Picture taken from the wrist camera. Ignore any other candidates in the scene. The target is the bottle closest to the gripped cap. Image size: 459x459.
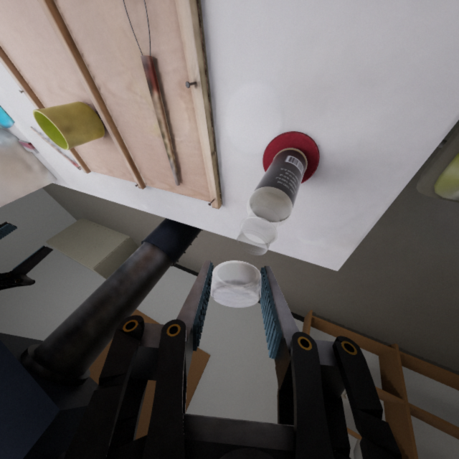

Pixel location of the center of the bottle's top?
[252, 242]

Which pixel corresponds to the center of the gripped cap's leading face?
[236, 274]

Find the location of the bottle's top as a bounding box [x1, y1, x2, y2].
[237, 230, 268, 253]

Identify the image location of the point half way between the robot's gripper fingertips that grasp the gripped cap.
[236, 275]

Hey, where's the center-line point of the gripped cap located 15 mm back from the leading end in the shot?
[235, 291]

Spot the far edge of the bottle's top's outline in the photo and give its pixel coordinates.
[248, 251]

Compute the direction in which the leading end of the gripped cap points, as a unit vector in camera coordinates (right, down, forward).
[0.09, -0.66, 0.75]

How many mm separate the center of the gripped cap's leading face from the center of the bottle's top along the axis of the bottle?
38 mm

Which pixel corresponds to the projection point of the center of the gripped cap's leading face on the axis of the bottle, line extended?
[237, 274]

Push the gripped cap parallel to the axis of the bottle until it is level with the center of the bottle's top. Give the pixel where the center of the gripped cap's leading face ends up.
[251, 243]

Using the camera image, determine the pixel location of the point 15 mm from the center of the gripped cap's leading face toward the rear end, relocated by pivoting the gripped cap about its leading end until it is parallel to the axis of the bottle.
[229, 290]

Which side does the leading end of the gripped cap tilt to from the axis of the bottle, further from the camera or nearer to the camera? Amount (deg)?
11° further

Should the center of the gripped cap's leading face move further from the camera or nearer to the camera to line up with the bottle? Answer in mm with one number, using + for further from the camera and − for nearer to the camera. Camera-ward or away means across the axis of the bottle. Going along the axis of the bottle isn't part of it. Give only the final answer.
-2

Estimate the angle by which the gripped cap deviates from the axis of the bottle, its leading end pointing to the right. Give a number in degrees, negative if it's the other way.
-19

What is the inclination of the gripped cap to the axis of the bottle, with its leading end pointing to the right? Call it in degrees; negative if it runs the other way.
-19
